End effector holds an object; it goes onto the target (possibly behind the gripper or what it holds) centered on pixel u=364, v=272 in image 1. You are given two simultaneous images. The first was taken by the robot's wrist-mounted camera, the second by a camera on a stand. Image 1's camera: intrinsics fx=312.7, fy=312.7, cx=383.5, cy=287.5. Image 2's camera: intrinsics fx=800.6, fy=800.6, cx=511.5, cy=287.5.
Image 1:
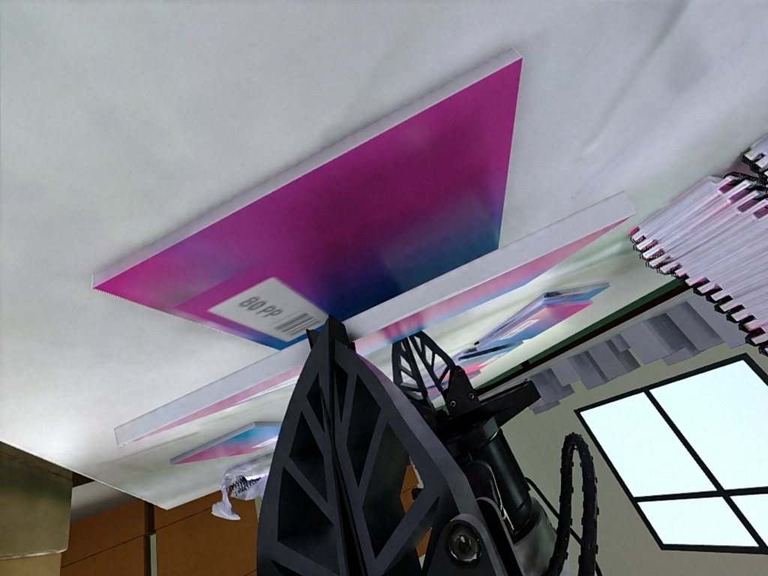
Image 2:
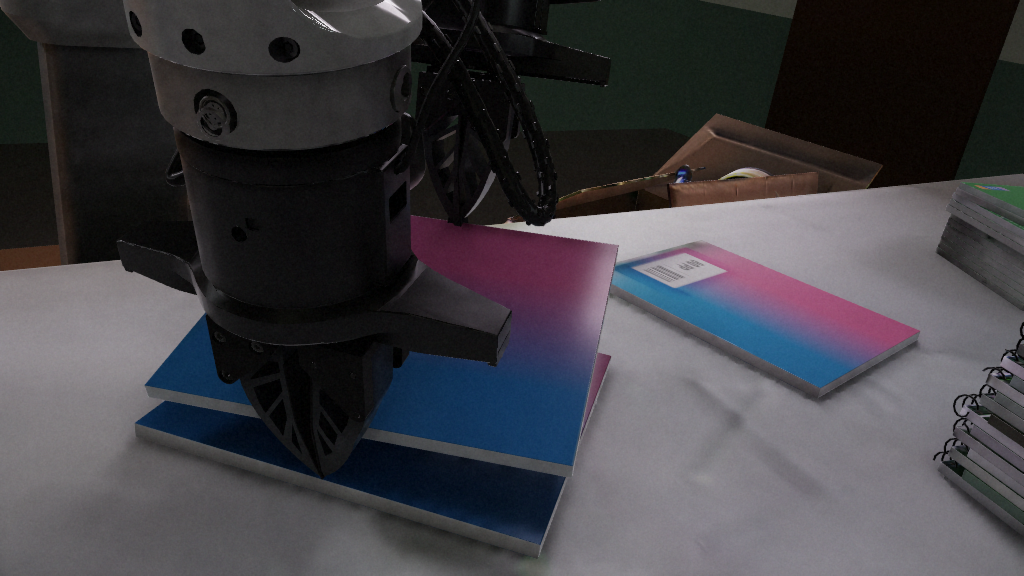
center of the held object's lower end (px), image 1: [385, 326]
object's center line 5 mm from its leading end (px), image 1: [389, 334]
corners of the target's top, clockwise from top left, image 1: [90, 288], [523, 55], [496, 265], [302, 358]
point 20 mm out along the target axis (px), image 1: [375, 298]
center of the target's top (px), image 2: [406, 384]
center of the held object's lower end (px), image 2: [410, 317]
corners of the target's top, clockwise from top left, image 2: [133, 423], [321, 284], [612, 355], [540, 545]
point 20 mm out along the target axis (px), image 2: [408, 352]
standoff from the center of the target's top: 3.99 cm
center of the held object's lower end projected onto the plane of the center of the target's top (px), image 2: [405, 384]
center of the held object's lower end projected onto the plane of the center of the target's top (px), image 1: [363, 273]

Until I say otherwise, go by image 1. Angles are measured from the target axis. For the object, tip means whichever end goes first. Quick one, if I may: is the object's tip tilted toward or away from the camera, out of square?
Toward

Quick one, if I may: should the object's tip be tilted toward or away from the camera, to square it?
Away

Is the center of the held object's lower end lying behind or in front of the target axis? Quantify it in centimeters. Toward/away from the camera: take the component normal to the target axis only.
0.03 cm in front

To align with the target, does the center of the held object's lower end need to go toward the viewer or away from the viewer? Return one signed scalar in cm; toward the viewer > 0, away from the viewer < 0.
-0.03

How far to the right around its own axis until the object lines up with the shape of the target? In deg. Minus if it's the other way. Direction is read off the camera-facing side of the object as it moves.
5
